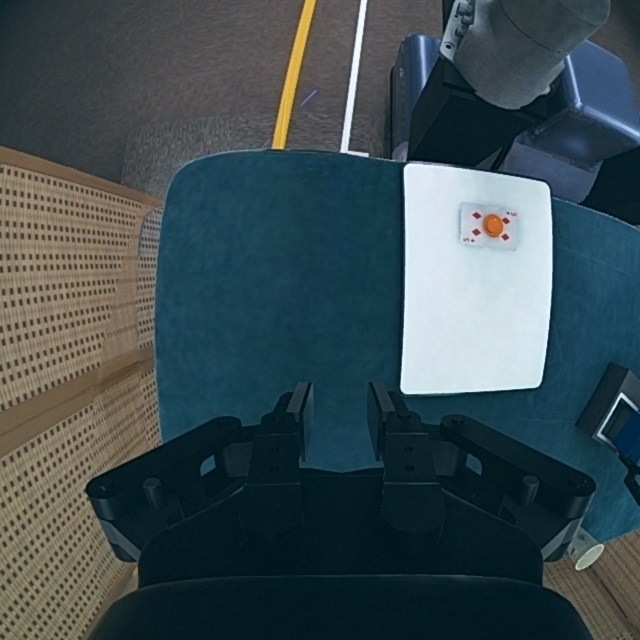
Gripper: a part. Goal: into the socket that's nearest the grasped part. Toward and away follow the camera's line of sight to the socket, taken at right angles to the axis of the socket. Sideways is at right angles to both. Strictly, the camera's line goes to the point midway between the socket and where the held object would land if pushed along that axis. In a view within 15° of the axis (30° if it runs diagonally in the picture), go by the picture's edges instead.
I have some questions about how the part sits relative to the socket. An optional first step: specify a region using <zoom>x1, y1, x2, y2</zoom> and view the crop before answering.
<zoom>540, 370, 640, 470</zoom>
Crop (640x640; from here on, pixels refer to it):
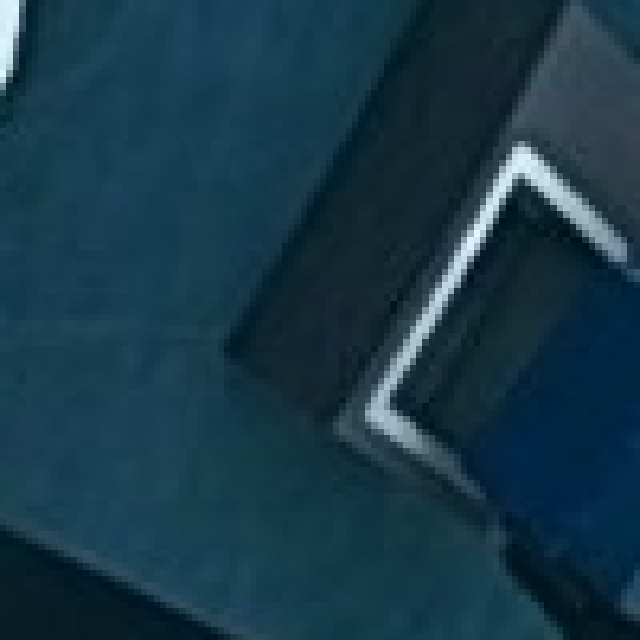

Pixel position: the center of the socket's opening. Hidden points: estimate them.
(505, 331)

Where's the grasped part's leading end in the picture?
(553, 366)

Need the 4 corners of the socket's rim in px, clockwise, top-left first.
(518, 170), (613, 261), (487, 478), (384, 403)

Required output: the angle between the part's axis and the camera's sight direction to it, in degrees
78°

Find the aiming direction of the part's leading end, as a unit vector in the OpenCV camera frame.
[-0.20, -0.42, 0.88]

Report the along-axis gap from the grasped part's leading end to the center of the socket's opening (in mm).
21.3 mm

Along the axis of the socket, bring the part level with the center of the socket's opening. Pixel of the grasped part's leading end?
(502, 335)

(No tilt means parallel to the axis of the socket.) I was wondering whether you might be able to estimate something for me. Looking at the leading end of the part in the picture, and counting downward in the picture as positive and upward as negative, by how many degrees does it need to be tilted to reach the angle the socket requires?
+9°

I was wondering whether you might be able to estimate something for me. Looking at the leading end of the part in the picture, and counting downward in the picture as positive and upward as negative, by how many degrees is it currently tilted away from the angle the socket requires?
-9°

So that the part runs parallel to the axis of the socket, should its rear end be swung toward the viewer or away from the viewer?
toward

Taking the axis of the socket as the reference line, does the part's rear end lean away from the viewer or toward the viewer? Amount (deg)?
away, 21°

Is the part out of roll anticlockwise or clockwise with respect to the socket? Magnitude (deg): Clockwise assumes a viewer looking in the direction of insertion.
anticlockwise, 6°

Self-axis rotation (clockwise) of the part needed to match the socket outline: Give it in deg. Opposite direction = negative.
6
